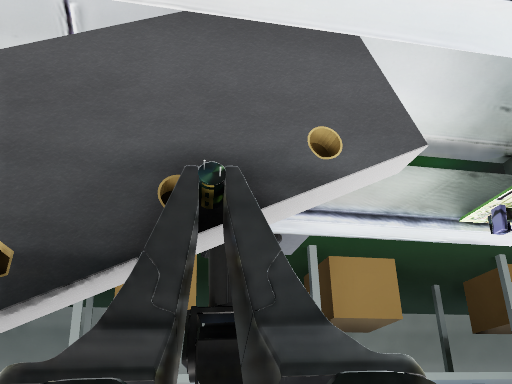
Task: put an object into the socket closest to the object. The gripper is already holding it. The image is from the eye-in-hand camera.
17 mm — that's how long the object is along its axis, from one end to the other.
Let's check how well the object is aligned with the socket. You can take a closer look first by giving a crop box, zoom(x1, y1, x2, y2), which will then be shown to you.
zoom(130, 140, 270, 280)
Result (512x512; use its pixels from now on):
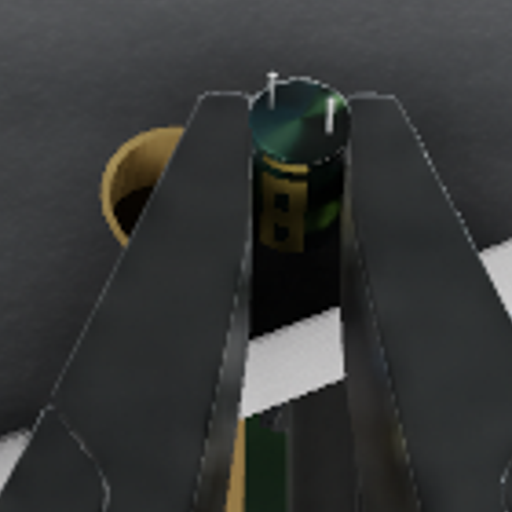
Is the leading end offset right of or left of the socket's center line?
right
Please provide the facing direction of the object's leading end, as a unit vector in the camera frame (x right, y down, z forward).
[-0.10, 0.57, 0.82]
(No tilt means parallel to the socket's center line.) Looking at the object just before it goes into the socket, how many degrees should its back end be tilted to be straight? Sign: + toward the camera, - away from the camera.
+8.3°
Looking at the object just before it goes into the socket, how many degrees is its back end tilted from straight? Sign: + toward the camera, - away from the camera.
-8.3°
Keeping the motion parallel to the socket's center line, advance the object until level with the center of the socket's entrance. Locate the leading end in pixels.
(287, 233)
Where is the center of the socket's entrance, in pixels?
(177, 197)
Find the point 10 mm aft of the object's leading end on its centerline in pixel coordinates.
(298, 143)
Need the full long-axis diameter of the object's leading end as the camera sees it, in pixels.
101
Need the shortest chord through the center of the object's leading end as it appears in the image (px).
83
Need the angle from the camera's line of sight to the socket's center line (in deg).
24.4
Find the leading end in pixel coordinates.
(295, 214)
